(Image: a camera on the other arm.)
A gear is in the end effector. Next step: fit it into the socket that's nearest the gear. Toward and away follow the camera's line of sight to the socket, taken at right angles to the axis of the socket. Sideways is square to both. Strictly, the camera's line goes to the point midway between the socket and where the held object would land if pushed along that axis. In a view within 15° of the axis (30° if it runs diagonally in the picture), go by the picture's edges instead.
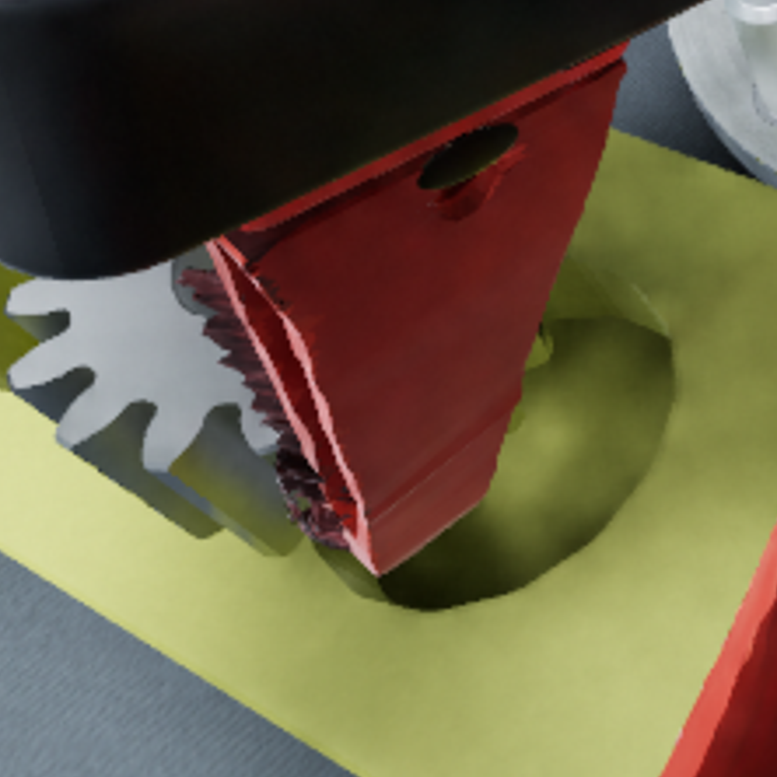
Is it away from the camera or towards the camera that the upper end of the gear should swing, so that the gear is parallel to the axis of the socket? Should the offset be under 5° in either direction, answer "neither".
away

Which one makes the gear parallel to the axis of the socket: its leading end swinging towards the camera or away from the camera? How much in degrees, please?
towards, 8°

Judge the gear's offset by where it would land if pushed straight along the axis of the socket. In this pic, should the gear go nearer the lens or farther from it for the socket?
Nearer

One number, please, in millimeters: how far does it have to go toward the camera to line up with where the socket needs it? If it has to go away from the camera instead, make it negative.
+11 mm
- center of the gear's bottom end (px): (356, 362)
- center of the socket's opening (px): (494, 417)
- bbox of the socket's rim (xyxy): [304, 261, 673, 611]
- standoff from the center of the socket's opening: 11 mm
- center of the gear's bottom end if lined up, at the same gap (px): (453, 376)
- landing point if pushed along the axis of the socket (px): (403, 403)
